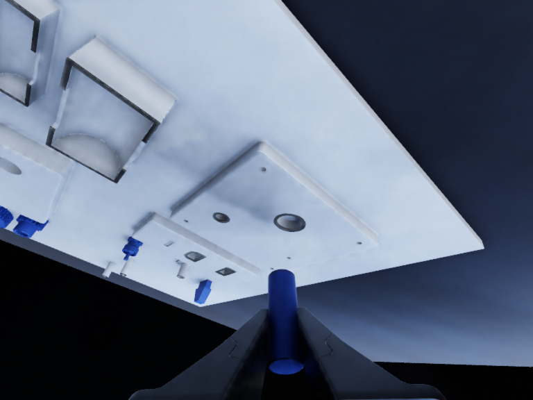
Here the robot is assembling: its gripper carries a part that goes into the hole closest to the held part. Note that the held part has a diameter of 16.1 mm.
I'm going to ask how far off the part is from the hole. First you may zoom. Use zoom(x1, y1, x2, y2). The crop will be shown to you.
zoom(150, 140, 410, 400)
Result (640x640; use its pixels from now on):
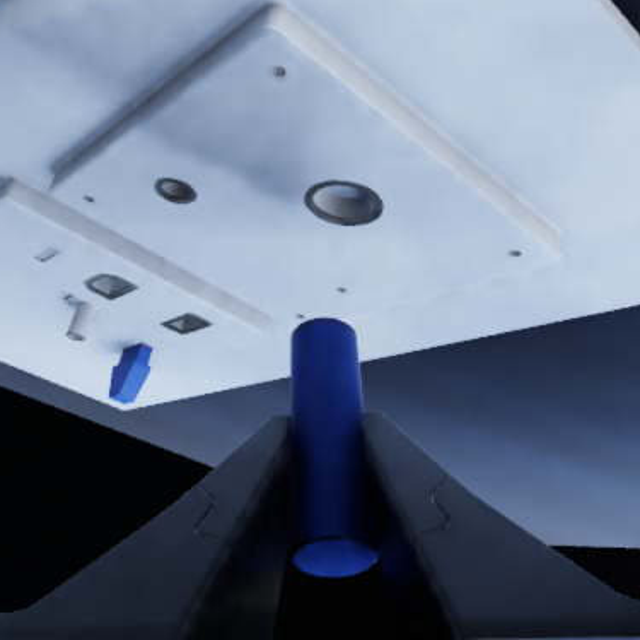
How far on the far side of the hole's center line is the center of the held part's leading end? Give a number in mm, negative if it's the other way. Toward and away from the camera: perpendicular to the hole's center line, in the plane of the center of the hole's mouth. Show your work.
Leading end at (323, 337), hole at (343, 203)
Gap along the axis ≈ 37.7 mm
Pushed straight in, it lands at (343, 208)
Its miss has a component of 4.3 px farther from the camera
Scale that way ≈ 1.99 px/mm
Offset = 4.3 / 1.99 = 2.2 mm
Final answer: +2.2
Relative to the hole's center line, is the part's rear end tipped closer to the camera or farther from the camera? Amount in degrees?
closer, 17°
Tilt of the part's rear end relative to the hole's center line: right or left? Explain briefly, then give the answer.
Leading end at (323, 337)
30 mm back along its center line: (329, 456)
If it were straight, that would be at (303, 470)
The difference has a component of 23.2 px right
At about 4.78 px/mm, that's 23.2 / 4.78 = 4.9 mm
Its rear end leans asin(4.9 / 30) = 9° that way, so its leading end points left
Final answer: right
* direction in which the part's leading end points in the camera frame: [0.00, -0.58, 0.81]
